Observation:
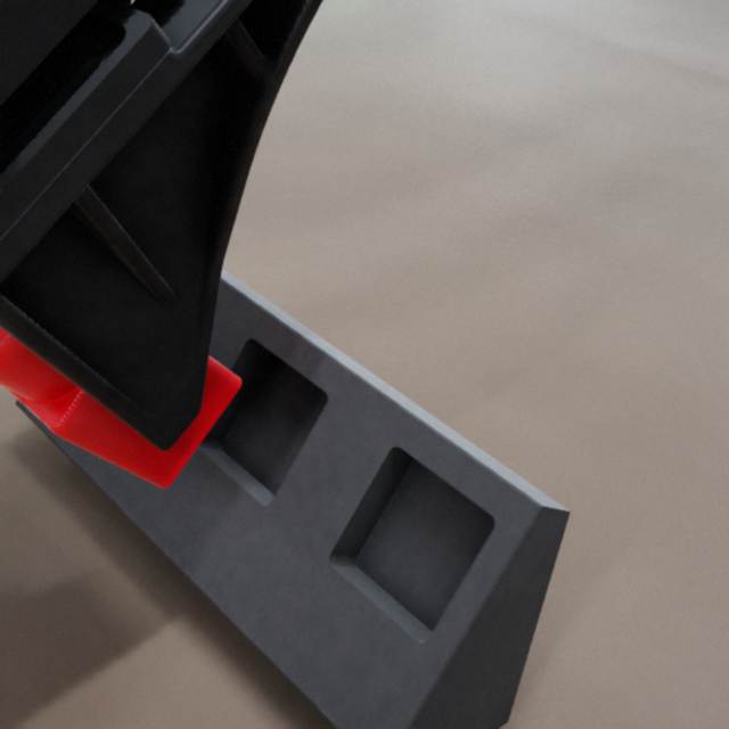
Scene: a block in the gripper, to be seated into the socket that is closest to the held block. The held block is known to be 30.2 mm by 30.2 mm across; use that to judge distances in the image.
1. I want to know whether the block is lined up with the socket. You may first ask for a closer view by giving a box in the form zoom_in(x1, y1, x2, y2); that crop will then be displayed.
zoom_in(0, 240, 360, 600)
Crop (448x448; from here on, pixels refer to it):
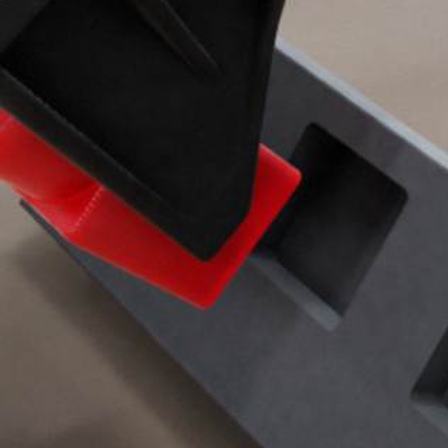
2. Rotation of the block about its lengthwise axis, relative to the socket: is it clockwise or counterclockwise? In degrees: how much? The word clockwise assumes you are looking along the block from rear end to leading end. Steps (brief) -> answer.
Across its leading end, its midline runs from [161, 273] to [257, 141]
Matched to the socket, that would run from [160, 272] to [259, 142]
So it's rolled about 2° counterclockwise
=> counterclockwise, 2°
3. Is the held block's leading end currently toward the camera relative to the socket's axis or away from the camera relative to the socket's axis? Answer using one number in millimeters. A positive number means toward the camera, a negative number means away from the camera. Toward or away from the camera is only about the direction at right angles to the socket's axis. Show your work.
Leading end at [209, 207], socket at [321, 223]
Gap along the axis ≈ 31.3 mm
Pushed straight in, it lands at [317, 232]
Its miss has a component of 1.4 px away from the camera
Scale that way ≈ 3.68 px/mm
Offset = 1.4 / 3.68 = 0.4 mm
=> -0.4
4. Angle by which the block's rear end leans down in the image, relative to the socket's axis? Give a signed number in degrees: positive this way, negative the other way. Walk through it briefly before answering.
Leading end at [209, 207]
10 mm back along its center line: [176, 186]
If it were straight, that would be at [170, 198]
The difference has a component of 12.3 px up in the image
At about 5.55 px/mm, that's 12.3 / 5.55 = 2.2 mm
Its rear end leans asin(2.2 / 10) = 13° that way, so its leading end points down in the image
=> -13
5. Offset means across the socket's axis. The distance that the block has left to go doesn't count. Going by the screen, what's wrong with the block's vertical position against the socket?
It's low
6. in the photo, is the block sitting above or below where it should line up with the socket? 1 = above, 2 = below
2
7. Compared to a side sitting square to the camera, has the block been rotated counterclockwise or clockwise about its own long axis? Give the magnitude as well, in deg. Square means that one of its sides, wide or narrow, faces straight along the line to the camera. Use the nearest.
clockwise, 5°
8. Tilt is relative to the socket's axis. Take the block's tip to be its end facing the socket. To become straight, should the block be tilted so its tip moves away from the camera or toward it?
It should be tilted so its tip moves toward the camera.
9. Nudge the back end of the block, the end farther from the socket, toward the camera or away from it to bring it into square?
Away from it
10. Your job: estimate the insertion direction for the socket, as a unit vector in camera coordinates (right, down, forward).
[0.56, 0.19, 0.80]
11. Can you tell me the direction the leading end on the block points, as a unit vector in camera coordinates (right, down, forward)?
[0.47, 0.40, 0.79]
